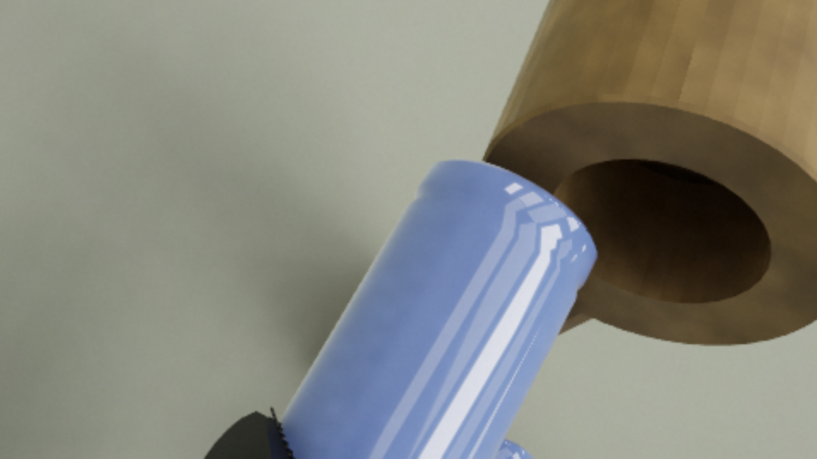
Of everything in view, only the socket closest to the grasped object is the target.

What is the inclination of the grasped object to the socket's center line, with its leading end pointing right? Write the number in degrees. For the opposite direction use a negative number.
+9
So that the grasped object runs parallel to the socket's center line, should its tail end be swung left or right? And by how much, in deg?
right, 9 degrees
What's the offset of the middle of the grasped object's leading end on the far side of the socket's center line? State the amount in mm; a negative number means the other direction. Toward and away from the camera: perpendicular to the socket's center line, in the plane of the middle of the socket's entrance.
-2
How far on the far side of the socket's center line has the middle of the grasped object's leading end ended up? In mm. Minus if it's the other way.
-2
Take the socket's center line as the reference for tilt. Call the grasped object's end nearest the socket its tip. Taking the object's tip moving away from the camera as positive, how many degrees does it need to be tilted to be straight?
15°
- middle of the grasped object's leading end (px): (515, 207)
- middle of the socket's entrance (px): (658, 235)
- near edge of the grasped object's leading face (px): (518, 170)
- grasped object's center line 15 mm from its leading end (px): (439, 345)
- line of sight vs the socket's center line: 53 degrees
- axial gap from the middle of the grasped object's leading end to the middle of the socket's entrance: 4 mm
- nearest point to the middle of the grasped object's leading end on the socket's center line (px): (649, 264)
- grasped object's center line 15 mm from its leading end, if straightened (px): (465, 338)
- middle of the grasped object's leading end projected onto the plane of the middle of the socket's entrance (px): (526, 179)
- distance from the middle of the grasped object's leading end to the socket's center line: 14 mm
